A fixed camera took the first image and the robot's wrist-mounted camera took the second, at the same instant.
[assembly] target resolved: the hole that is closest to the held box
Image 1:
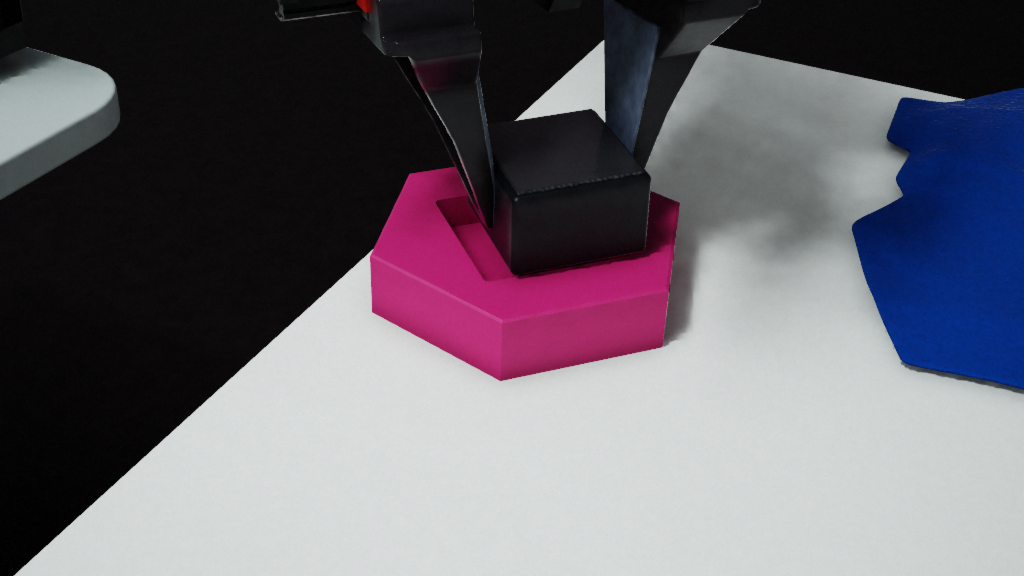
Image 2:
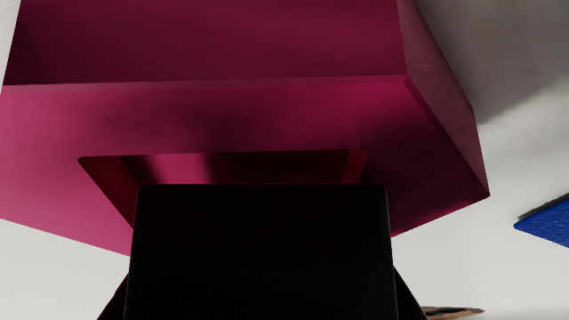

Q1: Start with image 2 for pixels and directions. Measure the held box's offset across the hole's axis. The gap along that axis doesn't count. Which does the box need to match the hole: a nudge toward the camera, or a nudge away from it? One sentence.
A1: It needs a nudge toward the camera.
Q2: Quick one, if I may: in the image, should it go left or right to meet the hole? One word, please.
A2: left
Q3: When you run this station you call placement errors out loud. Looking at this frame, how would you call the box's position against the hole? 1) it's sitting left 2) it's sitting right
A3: 2
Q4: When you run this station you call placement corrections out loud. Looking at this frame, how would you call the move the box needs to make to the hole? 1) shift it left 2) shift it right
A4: 1
